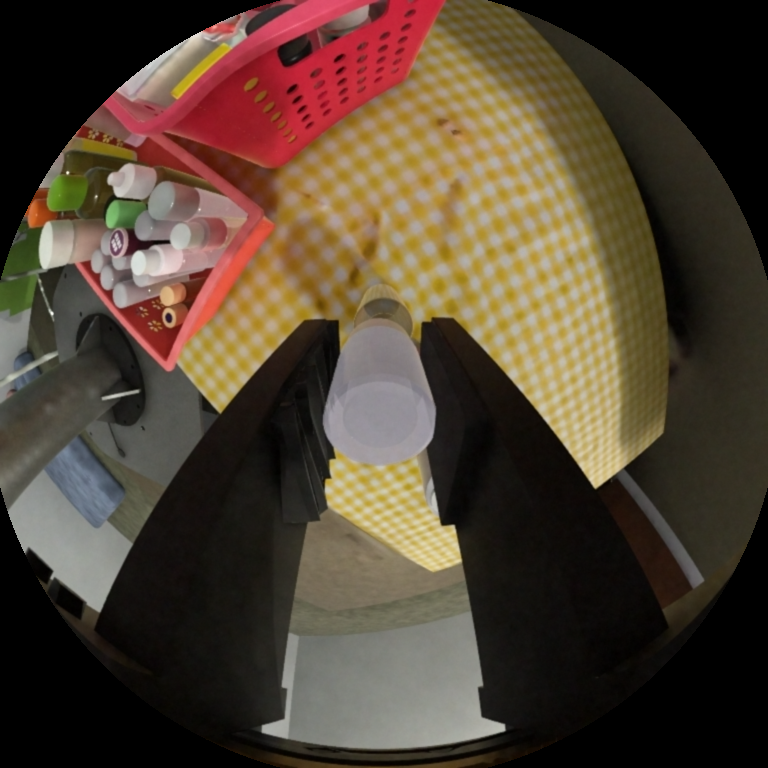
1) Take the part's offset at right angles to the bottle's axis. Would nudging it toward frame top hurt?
Yes
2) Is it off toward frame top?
Yes
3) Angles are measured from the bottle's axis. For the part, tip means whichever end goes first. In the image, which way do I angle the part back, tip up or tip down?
Tip down
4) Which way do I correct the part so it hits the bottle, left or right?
right
